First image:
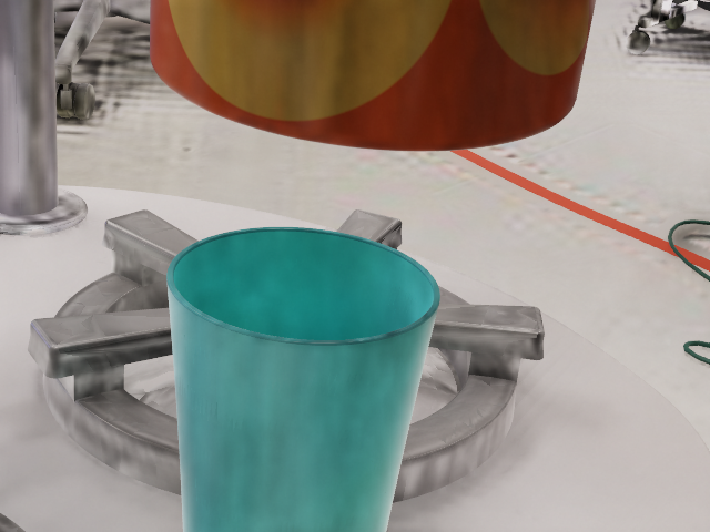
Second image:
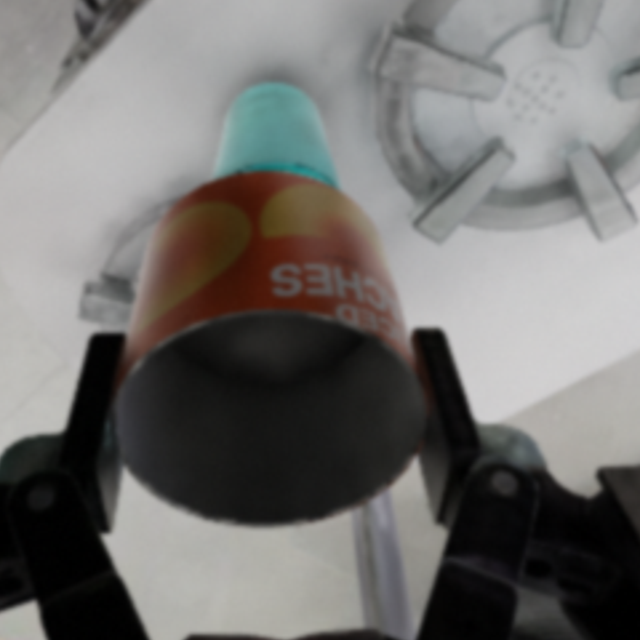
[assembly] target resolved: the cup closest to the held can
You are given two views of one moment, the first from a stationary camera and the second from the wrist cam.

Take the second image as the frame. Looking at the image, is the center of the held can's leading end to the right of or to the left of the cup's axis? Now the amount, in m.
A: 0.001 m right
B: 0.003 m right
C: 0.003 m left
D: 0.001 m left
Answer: C

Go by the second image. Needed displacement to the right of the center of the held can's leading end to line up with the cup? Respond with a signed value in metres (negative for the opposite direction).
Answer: +0.003

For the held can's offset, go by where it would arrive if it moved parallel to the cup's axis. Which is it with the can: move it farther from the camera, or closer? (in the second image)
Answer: Move it farther from the camera, 13 mm.

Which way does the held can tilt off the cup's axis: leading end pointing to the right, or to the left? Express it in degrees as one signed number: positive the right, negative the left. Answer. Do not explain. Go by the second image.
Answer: -1

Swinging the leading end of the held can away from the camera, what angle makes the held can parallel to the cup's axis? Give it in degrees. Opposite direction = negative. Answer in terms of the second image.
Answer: -4

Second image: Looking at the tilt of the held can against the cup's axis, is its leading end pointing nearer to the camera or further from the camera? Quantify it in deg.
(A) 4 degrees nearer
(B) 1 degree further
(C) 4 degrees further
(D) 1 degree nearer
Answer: C
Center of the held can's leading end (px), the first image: (363, 72)
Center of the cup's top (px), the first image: (304, 278)
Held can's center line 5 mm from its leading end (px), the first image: (367, 41)
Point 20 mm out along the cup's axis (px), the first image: (313, 172)
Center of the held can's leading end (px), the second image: (266, 277)
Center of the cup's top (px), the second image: (276, 227)
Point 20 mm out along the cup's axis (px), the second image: (277, 266)
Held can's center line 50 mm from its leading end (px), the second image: (270, 414)
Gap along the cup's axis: 0.041 m
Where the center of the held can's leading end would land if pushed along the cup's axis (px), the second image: (265, 193)
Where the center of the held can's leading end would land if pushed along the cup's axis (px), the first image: (340, 310)
